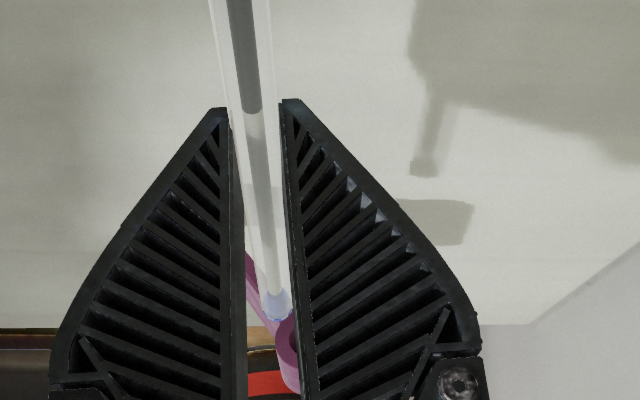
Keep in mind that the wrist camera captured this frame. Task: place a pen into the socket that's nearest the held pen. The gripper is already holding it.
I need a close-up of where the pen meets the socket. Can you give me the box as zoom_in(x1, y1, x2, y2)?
zoom_in(210, 240, 360, 390)
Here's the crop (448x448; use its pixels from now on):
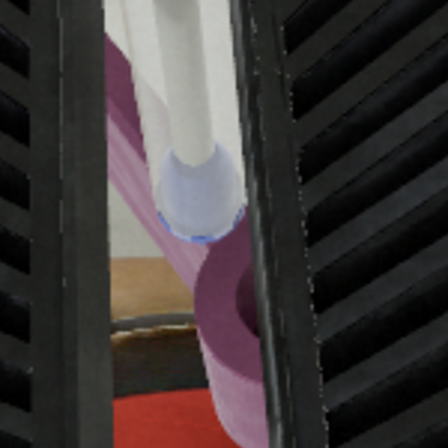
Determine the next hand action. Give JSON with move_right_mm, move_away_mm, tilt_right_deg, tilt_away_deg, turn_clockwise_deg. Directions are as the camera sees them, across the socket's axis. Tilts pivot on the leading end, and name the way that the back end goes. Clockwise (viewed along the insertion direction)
{"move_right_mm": 5.9, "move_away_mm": -3.1, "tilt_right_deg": -1, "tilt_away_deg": -1, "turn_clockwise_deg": 0}
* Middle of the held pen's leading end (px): [201, 205]
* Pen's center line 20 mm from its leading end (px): [189, 112]
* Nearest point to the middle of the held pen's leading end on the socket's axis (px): [276, 229]
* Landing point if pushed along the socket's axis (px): [214, 274]
